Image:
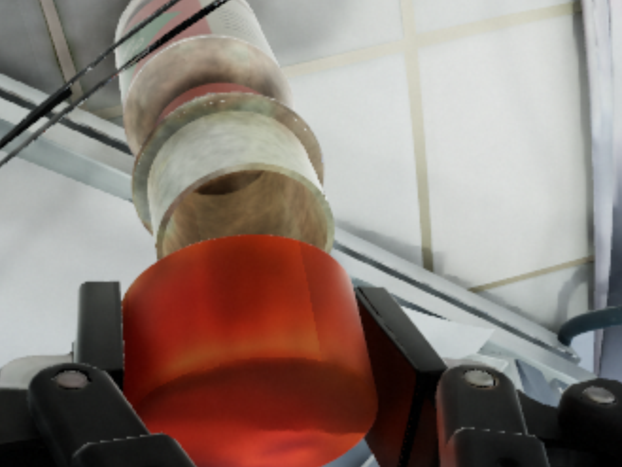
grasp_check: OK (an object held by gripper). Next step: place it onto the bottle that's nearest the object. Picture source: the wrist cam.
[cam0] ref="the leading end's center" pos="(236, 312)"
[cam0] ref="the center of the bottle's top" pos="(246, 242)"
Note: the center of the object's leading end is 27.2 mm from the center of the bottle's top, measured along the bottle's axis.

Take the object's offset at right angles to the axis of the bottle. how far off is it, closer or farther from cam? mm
closer, 5.4 mm
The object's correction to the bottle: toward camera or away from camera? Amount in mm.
Away from camera, 5.4 mm.
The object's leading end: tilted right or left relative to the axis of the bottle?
right
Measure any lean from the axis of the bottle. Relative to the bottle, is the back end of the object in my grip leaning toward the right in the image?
No
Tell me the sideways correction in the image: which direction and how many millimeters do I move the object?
Right, 5.2 mm
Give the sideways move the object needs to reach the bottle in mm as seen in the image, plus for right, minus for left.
+5.2 mm
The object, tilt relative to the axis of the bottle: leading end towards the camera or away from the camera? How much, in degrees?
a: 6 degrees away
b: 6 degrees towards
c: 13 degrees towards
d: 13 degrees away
c
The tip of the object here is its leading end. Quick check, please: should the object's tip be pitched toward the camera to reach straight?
No
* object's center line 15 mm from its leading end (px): (245, 382)
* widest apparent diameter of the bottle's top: 181 px
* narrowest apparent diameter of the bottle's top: 147 px
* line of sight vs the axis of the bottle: 36 degrees
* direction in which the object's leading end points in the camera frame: [0.01, -0.73, 0.68]
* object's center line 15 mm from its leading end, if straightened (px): (249, 368)
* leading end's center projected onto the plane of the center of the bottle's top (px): (216, 228)
